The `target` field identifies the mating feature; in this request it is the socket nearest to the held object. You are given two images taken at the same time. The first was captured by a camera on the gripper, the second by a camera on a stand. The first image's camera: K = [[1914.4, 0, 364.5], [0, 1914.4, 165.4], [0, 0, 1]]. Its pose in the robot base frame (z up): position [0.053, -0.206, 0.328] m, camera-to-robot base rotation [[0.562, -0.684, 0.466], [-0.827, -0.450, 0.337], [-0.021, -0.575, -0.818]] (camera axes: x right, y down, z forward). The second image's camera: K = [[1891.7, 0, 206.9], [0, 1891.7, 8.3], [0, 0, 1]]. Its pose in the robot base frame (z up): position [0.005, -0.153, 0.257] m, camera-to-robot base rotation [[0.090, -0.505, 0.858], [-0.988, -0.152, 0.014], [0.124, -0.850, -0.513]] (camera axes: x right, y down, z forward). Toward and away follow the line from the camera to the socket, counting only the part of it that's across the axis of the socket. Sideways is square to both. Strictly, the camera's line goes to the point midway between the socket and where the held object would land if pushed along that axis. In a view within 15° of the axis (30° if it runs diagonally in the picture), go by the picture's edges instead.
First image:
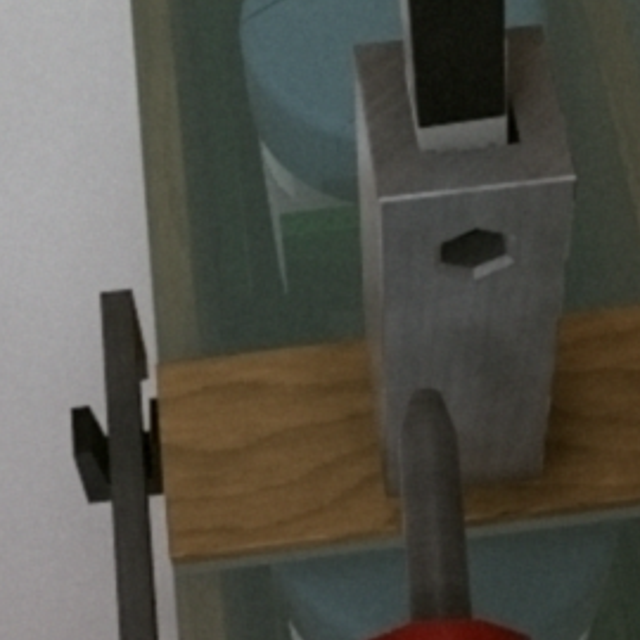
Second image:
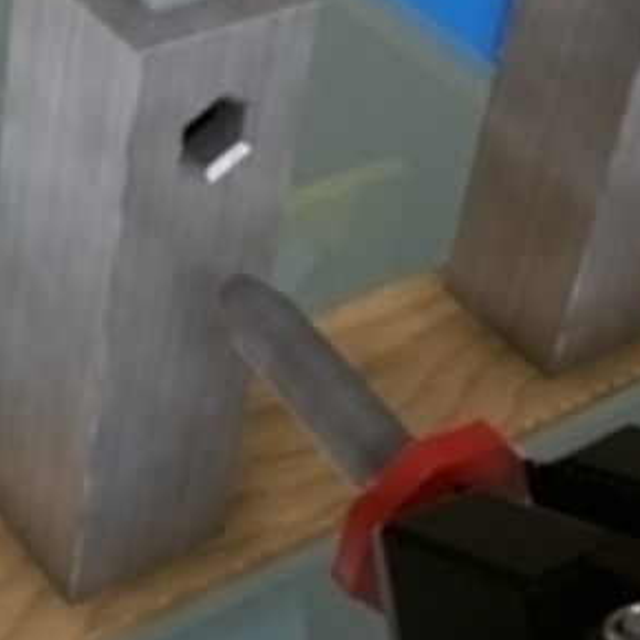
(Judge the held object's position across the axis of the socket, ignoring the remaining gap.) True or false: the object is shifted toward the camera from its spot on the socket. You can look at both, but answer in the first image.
False

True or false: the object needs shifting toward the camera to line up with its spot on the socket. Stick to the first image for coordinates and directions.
True

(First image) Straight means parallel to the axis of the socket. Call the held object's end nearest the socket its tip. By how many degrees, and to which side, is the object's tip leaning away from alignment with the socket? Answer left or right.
4.7 degrees, right
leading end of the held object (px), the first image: (425, 393)
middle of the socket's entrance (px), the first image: (475, 253)
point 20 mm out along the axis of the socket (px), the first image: (507, 424)
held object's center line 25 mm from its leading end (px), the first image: (441, 630)
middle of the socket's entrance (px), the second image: (216, 138)
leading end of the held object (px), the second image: (232, 286)
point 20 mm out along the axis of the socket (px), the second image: (359, 264)
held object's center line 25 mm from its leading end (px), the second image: (407, 488)
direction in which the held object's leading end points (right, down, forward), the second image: [-0.52, -0.51, 0.69]
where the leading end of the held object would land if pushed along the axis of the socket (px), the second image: (146, 203)
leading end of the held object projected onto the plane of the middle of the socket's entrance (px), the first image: (407, 286)

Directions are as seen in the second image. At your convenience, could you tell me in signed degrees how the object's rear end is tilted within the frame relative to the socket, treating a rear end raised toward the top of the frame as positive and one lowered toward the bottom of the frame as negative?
-4.1°

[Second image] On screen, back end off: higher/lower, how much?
Lower, 4.1°
